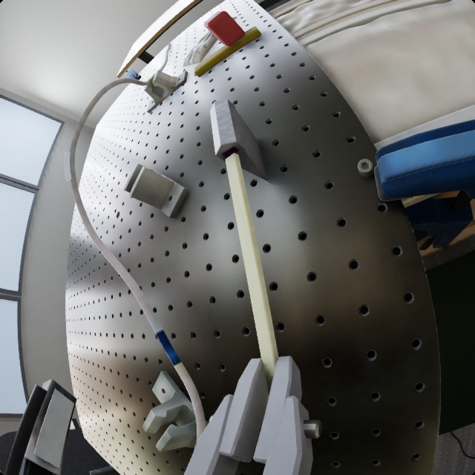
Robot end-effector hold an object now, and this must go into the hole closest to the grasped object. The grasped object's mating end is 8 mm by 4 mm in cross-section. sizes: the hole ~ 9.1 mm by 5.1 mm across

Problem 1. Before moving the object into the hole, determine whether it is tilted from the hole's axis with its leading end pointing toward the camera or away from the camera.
toward
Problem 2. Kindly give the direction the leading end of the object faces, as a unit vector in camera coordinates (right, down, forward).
[-0.17, -0.95, 0.27]
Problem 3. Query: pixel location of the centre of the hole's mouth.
[230, 152]
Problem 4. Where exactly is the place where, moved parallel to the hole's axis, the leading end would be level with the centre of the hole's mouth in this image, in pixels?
[231, 152]
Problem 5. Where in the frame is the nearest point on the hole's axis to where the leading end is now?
[231, 156]
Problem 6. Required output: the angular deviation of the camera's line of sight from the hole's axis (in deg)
48
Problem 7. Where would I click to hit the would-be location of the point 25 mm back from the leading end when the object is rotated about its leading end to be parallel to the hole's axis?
[238, 193]
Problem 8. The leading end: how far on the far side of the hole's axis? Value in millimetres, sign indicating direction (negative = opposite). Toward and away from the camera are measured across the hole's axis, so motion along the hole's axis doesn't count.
1
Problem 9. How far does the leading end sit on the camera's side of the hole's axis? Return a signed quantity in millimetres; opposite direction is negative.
-1
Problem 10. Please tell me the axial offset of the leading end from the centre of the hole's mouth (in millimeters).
3
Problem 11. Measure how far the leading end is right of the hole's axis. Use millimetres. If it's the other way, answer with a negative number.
0
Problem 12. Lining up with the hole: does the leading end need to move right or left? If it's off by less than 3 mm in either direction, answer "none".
none
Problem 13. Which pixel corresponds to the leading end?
[231, 156]
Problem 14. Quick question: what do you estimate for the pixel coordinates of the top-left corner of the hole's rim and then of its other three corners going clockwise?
[221, 154], [234, 146], [239, 150], [227, 158]
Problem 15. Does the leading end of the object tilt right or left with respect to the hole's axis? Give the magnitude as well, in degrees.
1 deg left
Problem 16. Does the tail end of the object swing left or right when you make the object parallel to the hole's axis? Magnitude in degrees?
1 deg left
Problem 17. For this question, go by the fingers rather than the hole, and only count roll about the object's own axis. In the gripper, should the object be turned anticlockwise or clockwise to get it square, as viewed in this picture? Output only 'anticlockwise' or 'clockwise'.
clockwise
